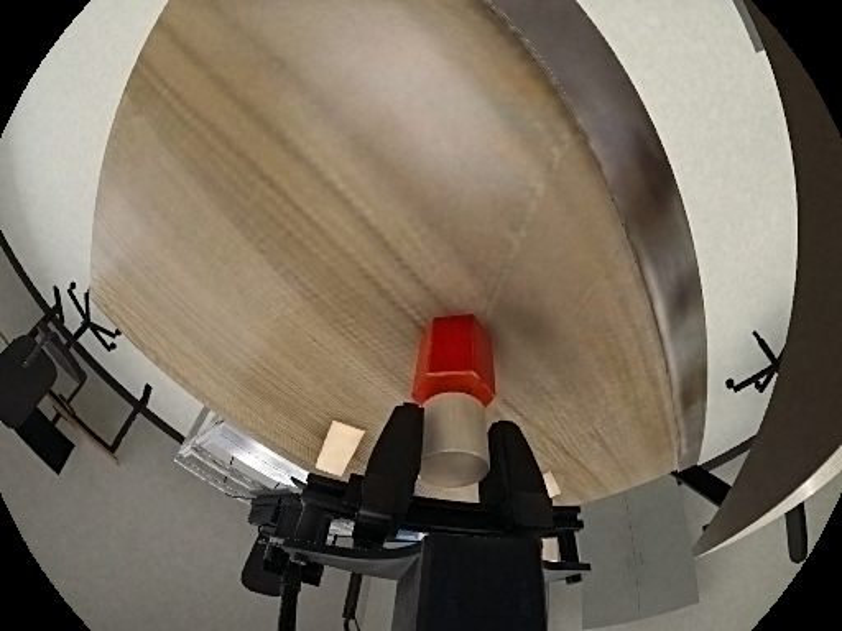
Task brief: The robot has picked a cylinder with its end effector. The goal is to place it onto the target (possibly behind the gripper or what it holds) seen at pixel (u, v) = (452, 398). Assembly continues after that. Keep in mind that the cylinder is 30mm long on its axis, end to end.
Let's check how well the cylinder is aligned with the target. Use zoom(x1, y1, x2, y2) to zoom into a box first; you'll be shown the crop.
zoom(340, 320, 540, 520)
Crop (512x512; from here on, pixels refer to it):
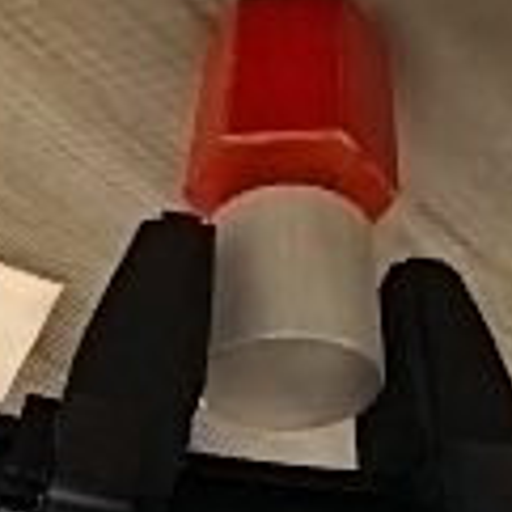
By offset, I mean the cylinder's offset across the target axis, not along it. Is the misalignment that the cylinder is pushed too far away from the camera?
No
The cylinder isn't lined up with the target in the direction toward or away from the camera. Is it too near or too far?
Too near
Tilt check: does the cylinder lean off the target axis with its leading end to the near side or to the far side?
Far side
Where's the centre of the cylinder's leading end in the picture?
(289, 242)
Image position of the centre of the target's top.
(288, 201)
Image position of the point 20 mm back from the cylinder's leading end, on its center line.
(287, 335)
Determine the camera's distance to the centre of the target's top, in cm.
15.3 cm
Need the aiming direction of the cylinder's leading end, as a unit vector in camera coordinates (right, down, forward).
[0.08, -0.51, 0.85]
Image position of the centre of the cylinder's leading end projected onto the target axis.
(285, 254)
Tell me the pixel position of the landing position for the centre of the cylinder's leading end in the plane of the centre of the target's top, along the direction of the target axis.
(292, 188)
